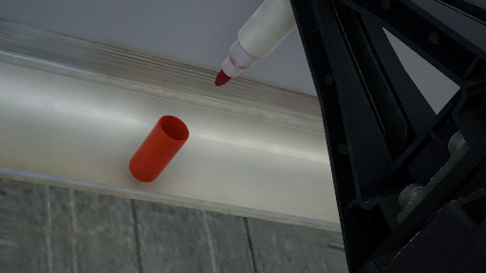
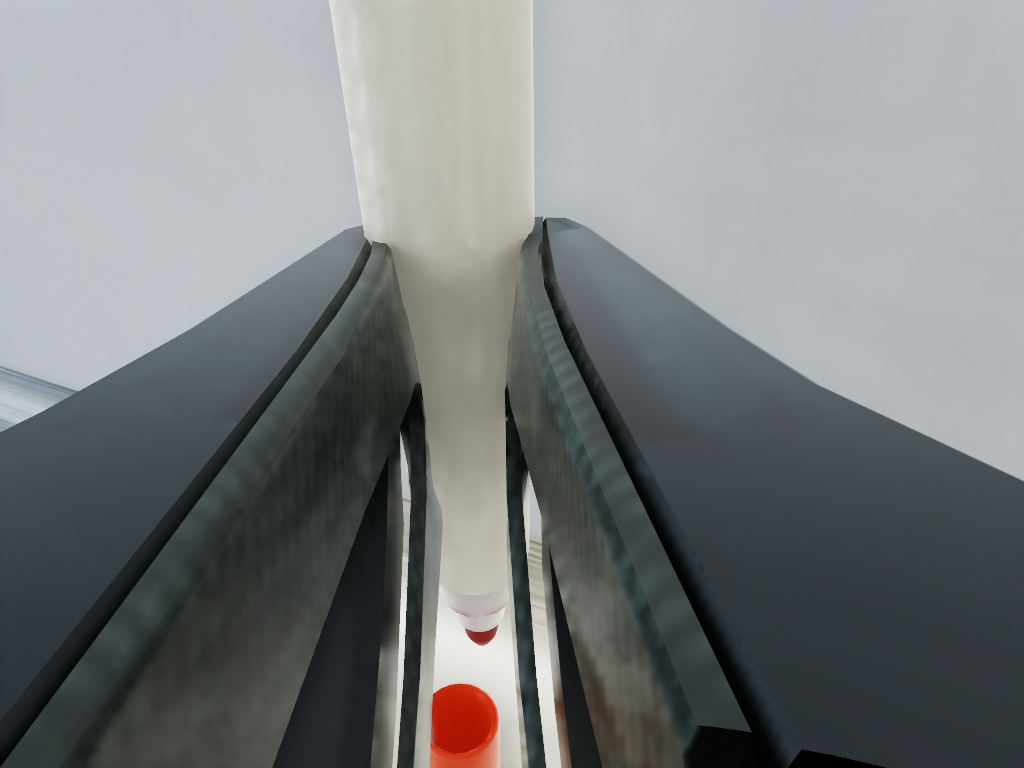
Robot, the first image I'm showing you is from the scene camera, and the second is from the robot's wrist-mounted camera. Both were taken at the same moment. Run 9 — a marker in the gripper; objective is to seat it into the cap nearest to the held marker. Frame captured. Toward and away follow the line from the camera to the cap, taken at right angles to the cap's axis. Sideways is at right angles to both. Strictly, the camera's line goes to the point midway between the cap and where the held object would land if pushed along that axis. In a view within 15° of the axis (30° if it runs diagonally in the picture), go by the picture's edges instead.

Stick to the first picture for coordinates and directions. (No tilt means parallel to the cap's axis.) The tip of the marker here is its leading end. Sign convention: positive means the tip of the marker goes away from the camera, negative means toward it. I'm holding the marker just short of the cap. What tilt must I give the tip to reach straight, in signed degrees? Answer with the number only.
-2
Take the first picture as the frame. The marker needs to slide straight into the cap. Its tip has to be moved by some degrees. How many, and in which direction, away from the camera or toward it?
2 degrees, toward the camera.
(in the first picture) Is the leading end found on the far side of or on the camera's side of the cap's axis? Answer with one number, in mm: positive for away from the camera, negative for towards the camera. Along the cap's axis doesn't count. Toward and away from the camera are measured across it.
+3
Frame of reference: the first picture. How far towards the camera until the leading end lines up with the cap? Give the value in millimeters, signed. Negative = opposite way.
+3
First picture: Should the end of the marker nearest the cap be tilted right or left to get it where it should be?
right
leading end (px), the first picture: (216, 84)
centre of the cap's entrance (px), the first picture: (174, 128)
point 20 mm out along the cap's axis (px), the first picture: (206, 87)
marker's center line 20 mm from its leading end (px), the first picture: (253, 43)
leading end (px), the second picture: (482, 639)
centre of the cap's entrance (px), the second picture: (458, 719)
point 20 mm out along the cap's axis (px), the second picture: (450, 642)
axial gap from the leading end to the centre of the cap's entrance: 21 mm
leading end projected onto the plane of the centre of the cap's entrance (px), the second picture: (487, 719)
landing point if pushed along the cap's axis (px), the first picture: (183, 126)
